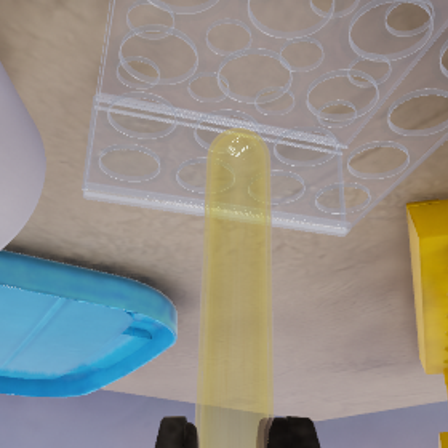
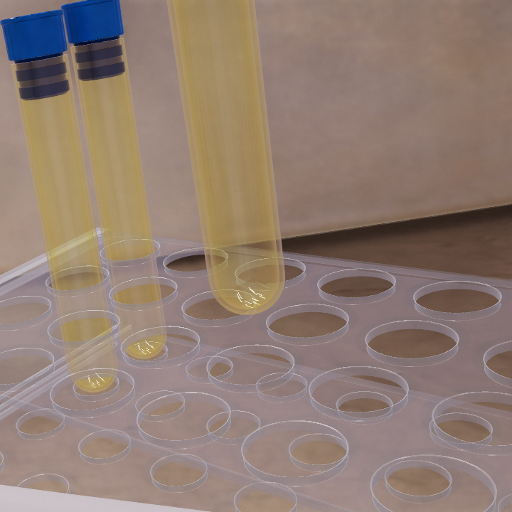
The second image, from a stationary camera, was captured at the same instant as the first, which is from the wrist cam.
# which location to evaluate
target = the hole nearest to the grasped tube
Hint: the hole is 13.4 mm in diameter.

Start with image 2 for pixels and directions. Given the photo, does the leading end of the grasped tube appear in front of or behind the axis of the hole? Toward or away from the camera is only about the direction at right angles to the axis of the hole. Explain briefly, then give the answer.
Image 2: leading end at (250, 311), hole at (249, 363)
Image 1: leading end at (239, 133), hole at (254, 80)
Let g be the gap along the axis, d the offset away from image 2's camera, and s the offset to the right in image 2
s ≈ 1.1 mm
In image 2 it looks 7.9 mm out along the axis: 0.89 g + 0.46 d = 7.9
In image 1 it looks -2.9 mm across the axis (right is positive): 0.96 d + 0.29 s = -2.9
Solving: g = 10.6 mm, d = -3.4 mm
So: in front
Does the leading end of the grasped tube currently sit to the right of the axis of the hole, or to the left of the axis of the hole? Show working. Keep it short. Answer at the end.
Leading end at (250, 311), hole at (249, 363)
Gap along the axis ≈ 10.6 mm
Pushed straight in, it lands at (257, 372)
Its miss has a component of 6.7 px to the right
Scale that way ≈ 6.36 px/mm
Offset = 6.7 / 6.36 = 1.1 mm
So: right
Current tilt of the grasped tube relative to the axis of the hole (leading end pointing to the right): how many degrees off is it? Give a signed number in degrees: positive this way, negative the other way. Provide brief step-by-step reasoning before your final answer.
Leading end at (250, 311)
30 mm back along its center line: (226, 122)
If it were straight, that would be at (230, 121)
The difference has a component of 3.9 px to the left
At about 7.09 px/mm, that's 3.9 / 7.09 = 0.6 mm
Its tail end leans asin(0.6 / 30) = 1° that way, so its leading end points to the right
So: +1
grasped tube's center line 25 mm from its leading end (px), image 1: (237, 257)
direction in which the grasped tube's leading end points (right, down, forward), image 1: [0.01, -0.91, 0.42]
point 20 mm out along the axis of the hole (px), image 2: (236, 248)
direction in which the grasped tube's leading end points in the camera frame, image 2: [0.19, 0.93, 0.32]
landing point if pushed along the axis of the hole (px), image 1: (239, 87)
